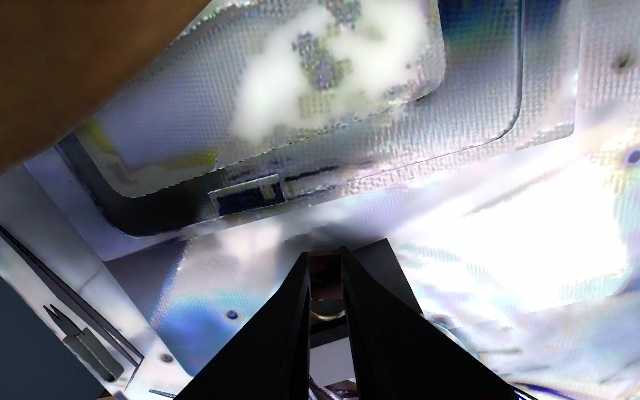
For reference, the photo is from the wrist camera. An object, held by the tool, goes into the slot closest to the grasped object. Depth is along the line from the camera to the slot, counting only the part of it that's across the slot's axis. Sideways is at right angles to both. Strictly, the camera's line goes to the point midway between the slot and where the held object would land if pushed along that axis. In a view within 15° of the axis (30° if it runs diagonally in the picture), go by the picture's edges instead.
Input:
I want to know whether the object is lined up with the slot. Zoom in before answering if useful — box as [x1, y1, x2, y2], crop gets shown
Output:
[210, 200, 380, 370]
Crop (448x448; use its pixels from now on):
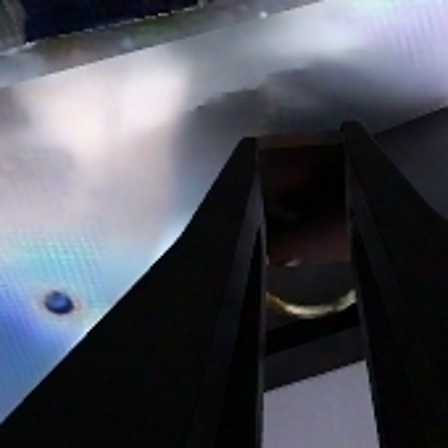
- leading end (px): [313, 316]
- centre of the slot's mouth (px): [319, 325]
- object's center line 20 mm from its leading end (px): [308, 248]
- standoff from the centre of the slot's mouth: 3.0 mm
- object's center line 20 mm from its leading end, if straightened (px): [271, 245]
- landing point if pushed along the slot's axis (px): [319, 326]
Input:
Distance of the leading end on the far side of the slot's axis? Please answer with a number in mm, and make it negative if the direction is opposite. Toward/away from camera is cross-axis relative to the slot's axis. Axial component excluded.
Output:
-0.1
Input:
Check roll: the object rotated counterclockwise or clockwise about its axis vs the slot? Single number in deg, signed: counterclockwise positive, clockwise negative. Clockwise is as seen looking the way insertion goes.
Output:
+1
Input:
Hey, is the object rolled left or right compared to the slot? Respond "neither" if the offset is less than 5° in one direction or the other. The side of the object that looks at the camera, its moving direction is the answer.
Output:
neither
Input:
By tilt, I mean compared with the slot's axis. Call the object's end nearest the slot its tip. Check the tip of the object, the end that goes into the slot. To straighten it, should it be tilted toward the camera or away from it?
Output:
Toward the camera
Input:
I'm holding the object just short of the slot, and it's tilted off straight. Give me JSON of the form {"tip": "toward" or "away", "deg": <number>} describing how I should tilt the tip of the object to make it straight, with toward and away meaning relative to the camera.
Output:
{"tip": "toward", "deg": 15}
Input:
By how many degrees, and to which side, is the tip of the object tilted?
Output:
16° to the left
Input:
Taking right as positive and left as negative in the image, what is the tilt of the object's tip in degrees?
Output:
-16°
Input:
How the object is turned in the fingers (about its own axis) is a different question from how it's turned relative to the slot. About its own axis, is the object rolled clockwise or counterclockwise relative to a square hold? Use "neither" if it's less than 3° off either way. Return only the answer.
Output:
neither
